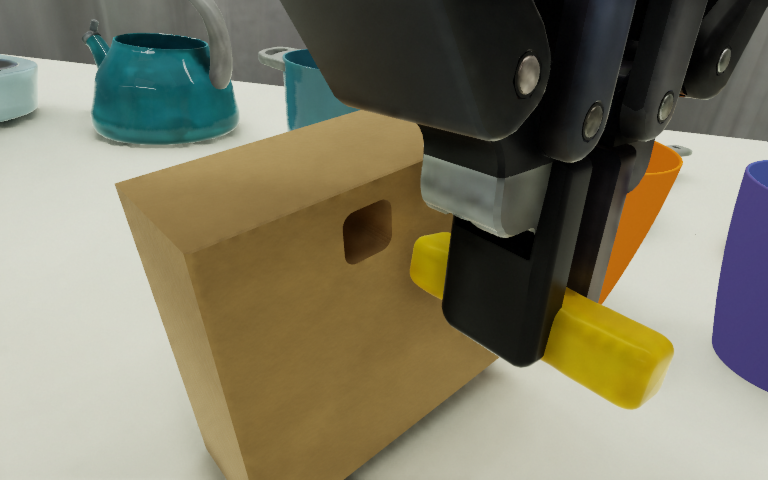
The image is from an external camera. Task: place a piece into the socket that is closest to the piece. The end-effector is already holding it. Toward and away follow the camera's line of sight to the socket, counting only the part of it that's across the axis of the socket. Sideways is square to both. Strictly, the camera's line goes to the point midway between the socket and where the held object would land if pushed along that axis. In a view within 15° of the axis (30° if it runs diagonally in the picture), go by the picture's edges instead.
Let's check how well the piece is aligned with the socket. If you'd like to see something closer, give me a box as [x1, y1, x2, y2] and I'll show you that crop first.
[240, 40, 630, 430]
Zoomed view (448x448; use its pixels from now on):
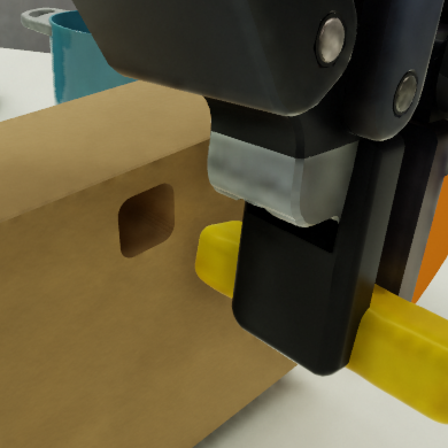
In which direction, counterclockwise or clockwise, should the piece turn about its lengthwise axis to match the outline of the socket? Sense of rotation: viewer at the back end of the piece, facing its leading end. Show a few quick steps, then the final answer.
Across its leading end, its midline runs from (208, 270) to (216, 220)
Matched to the socket, that would run from (212, 268) to (211, 221)
So it's rolled about 14° clockwise
Answer: counterclockwise
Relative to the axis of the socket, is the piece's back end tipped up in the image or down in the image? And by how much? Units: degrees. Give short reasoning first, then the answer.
Leading end at (212, 245)
30 mm back along its center line: (338, 313)
If it were straight, that would be at (339, 318)
The difference has a component of 4.3 px up in the image
At about 6.01 px/mm, that's 4.3 / 6.01 = 0.7 mm
Its back end leans asin(0.7 / 30) = 1° that way, so its leading end points down in the image
Answer: up, 1 degree
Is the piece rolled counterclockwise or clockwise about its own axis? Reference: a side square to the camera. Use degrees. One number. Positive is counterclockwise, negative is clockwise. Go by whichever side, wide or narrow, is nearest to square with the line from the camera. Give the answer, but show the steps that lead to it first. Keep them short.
Across its leading end, its midline runs from (208, 270) to (216, 220)
Square to the camera, that would run from (199, 269) to (225, 221)
So it's rolled about 28° counterclockwise
Answer: +28
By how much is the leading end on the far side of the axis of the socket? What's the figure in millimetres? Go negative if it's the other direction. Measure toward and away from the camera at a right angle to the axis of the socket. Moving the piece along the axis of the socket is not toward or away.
+8.8
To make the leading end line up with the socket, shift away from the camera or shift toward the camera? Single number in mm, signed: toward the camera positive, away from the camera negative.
+8.8
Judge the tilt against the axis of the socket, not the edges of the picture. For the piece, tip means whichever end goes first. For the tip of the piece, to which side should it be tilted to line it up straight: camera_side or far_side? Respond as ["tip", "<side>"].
["tip", "camera_side"]
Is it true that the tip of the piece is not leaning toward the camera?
Yes
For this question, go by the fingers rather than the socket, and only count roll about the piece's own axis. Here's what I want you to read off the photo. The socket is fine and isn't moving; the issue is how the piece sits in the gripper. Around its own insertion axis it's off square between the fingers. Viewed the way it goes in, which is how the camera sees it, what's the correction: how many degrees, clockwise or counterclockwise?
5 degrees counterclockwise
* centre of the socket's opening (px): (147, 220)
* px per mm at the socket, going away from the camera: 3.4
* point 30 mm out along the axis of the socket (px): (261, 289)
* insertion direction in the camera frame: [-0.66, -0.39, 0.65]
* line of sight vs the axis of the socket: 48 degrees
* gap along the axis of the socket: 10.5 mm
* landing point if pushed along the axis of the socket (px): (177, 225)
